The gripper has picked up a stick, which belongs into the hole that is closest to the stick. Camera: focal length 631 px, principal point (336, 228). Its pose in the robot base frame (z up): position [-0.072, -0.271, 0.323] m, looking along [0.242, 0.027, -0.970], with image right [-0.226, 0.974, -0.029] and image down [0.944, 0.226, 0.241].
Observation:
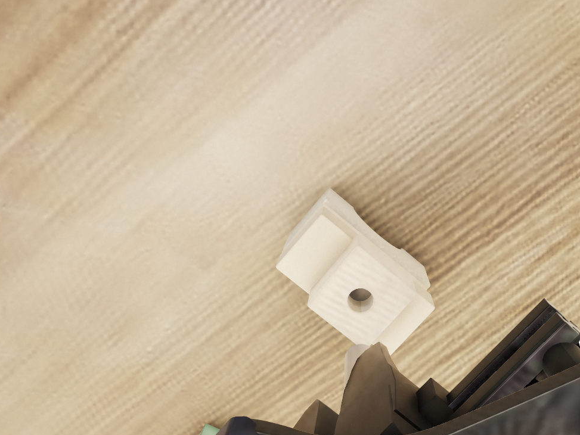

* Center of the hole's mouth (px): (360, 301)
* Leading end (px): (361, 358)
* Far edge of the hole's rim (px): (360, 313)
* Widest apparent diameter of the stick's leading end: 33 px
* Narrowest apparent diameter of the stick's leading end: 30 px
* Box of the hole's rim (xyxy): [347, 288, 373, 313]
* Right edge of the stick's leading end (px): (377, 358)
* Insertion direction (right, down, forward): [0.03, -0.24, 0.97]
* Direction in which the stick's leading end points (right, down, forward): [0.02, -0.24, 0.97]
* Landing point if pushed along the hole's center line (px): (359, 289)
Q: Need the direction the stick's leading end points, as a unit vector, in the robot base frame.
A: [0.00, -0.01, -1.00]
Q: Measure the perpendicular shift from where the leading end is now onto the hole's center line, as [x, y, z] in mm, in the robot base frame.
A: [4.4, 1.4, 0.0]
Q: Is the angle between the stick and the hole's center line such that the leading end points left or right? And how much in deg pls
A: Left, 0.6°
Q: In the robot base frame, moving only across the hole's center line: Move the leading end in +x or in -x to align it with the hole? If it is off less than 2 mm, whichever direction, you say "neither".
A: +x
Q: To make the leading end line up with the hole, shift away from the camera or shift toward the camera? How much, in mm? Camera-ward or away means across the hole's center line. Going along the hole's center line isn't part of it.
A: Away, 5 mm
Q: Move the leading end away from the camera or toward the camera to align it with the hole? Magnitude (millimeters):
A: Away, 5 mm
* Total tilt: 0.6°
